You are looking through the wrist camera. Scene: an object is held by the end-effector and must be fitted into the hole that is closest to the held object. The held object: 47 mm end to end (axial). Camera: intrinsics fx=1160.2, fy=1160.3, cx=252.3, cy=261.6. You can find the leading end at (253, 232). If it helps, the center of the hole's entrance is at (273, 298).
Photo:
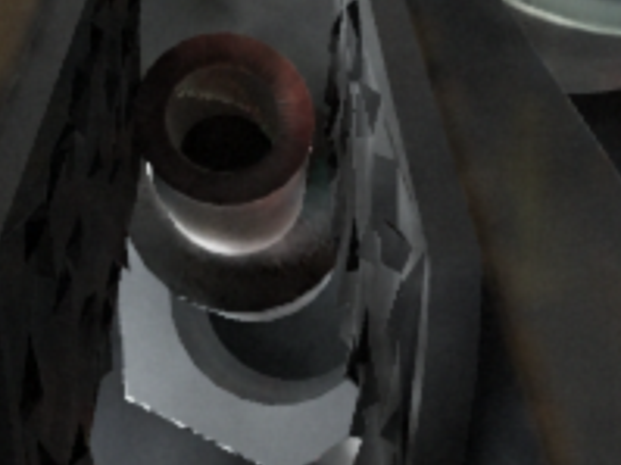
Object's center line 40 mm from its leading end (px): (228, 145)
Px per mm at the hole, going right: 8.9

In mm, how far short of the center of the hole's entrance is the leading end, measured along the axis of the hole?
Unclear when looking along the axis: probably 0 to 6 mm. A side view would settle it.
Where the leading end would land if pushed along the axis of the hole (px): (256, 233)
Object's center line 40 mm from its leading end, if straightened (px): (203, 219)
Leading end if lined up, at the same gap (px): (271, 299)

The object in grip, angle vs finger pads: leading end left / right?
Right

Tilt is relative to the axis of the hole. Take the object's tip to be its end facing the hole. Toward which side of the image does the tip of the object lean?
Left

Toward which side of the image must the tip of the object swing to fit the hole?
Right

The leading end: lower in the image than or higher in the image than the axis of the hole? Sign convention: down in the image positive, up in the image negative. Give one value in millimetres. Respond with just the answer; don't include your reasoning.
-7.3

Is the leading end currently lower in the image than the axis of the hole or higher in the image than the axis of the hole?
Higher

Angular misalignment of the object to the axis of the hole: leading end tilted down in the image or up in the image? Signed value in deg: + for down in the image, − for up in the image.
+8

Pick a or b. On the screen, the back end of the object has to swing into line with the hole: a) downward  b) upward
a
